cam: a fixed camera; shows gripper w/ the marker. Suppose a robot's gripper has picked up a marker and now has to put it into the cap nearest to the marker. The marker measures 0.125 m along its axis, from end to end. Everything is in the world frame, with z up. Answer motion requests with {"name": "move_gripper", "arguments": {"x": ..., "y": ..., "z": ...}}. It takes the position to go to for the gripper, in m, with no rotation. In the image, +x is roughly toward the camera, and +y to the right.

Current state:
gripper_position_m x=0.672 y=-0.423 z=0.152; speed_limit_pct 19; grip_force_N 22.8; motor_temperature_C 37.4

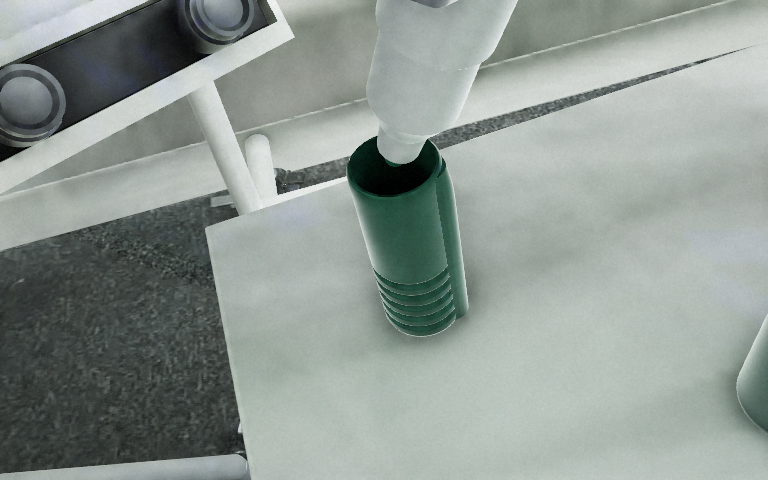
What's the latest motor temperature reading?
37.4 C

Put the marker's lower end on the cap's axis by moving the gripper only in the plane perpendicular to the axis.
{"name": "move_gripper", "arguments": {"x": 0.672, "y": -0.423, "z": 0.152}}
